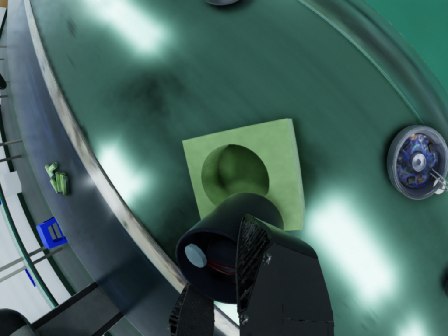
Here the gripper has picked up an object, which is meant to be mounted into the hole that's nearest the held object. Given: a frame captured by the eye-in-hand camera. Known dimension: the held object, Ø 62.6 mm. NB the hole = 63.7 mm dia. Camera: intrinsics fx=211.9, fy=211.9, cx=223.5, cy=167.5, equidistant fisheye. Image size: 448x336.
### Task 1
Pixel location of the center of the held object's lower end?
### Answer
(249, 223)
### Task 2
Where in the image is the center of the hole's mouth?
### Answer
(233, 180)
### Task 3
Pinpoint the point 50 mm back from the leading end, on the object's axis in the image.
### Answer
(227, 255)
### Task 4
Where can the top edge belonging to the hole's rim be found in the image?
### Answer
(233, 144)
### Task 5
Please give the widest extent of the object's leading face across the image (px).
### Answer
68 px
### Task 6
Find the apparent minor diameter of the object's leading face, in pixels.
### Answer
57 px
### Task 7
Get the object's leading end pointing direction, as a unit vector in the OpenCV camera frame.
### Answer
[0.40, -0.22, 0.89]
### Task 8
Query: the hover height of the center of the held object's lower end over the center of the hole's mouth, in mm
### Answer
3 mm
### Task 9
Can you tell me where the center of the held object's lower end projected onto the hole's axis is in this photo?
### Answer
(232, 181)
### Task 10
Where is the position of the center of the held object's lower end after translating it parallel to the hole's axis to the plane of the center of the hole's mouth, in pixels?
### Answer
(250, 222)
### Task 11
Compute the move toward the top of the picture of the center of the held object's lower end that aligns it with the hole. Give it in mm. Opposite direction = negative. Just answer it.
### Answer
38
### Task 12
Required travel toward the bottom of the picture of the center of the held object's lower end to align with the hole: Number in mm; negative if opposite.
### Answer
-38
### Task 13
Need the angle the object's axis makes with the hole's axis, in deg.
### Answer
0 deg
